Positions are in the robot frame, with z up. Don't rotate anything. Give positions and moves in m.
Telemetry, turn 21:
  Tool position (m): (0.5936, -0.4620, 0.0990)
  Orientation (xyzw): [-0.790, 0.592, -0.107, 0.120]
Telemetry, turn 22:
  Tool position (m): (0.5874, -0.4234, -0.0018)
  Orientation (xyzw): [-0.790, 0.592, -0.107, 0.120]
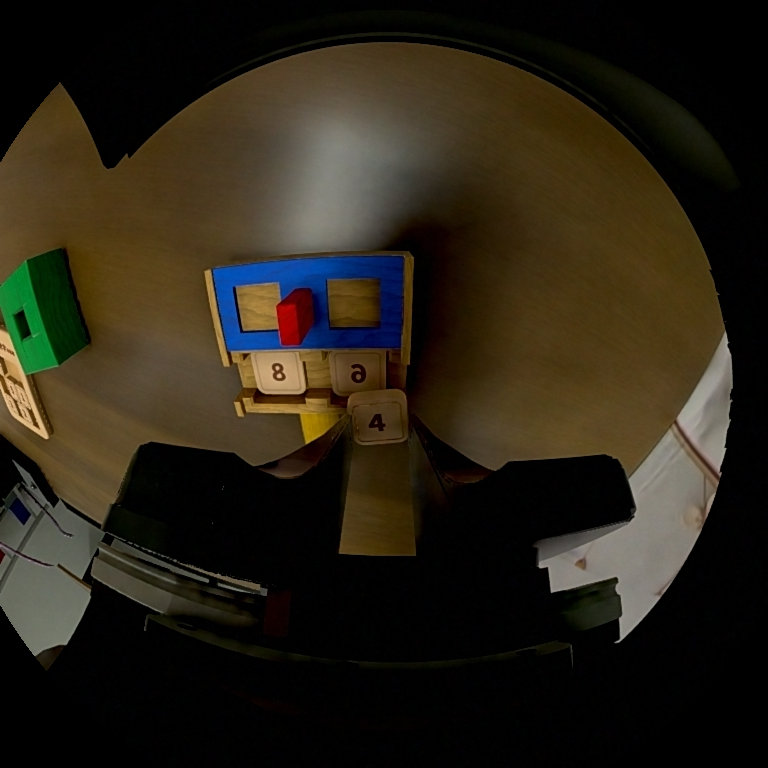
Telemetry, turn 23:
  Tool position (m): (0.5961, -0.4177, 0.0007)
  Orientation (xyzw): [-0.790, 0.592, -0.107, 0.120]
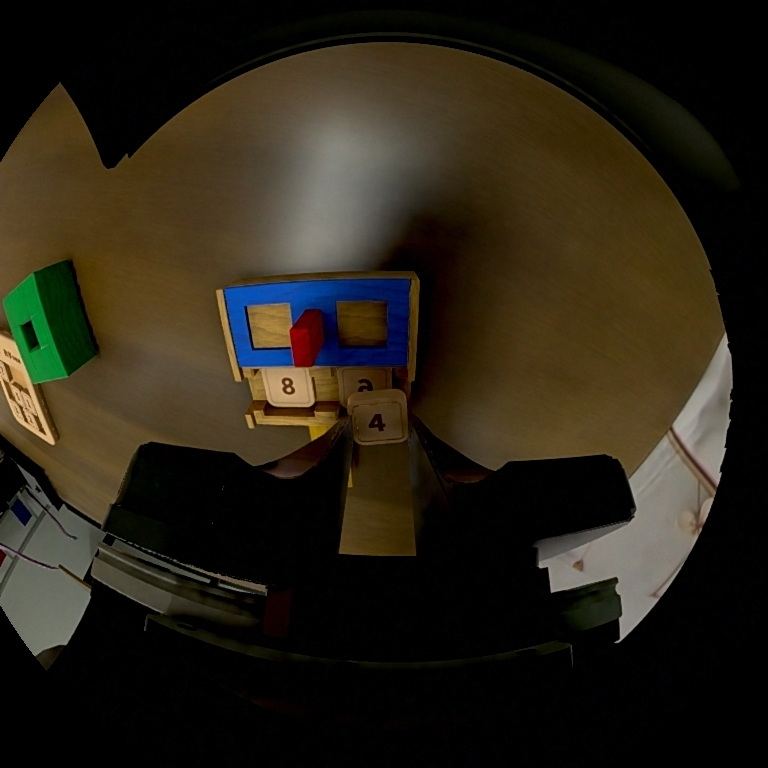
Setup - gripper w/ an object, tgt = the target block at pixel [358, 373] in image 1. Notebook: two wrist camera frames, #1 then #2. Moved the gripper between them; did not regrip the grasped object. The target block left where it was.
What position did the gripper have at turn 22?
(0.5874, -0.4234, -0.0018)

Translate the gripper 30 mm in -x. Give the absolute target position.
(0.5661, -0.4177, 0.0007)
